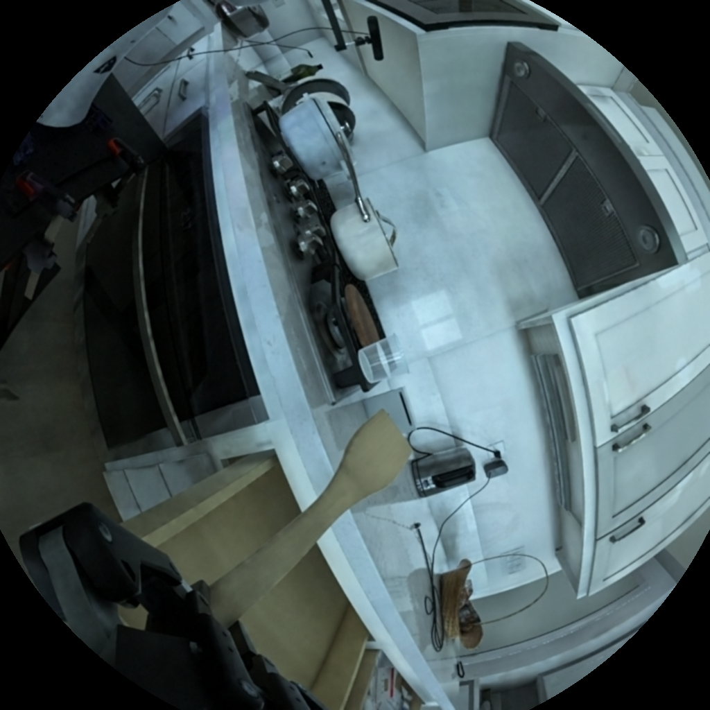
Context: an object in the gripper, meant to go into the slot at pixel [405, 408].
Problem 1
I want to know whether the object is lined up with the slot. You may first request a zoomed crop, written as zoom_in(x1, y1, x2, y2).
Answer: zoom_in(260, 320, 530, 590)
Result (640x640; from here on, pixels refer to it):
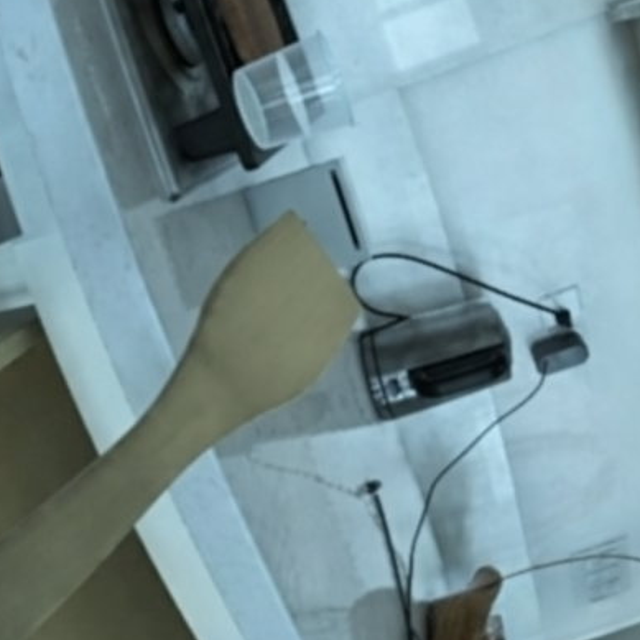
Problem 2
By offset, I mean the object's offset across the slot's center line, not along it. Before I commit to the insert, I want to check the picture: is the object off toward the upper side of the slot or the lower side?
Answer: It's off toward the upper side in the picture.
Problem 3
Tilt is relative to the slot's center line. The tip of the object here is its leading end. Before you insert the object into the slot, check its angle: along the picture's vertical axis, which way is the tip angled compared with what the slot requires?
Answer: Up
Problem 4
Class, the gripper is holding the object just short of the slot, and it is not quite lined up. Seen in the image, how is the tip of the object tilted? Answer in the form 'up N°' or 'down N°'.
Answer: up 15°
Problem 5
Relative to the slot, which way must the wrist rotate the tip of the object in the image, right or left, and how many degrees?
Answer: Left, 15 degrees
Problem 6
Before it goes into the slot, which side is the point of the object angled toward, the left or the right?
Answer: It's angled toward the right.
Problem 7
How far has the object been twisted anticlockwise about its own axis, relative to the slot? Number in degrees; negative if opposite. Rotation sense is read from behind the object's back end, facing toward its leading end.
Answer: 16
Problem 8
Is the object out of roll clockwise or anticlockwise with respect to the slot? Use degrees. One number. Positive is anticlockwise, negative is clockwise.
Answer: 16
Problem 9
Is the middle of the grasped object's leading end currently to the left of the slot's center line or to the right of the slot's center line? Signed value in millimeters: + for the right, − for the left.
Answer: 12
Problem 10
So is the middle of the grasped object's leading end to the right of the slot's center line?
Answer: yes
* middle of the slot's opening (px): [345, 210]
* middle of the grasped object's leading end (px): [327, 258]
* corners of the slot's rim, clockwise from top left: [331, 175], [336, 174], [359, 244], [354, 245]
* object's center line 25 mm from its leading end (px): [306, 283]
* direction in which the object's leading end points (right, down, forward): [0.49, -0.22, 0.84]
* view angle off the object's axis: 35°
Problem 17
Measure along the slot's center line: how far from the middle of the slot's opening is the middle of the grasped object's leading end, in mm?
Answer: Can't tell exactly when looking along the axis: about 189 to 244 mm. A side view would help.
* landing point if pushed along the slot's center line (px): [360, 194]
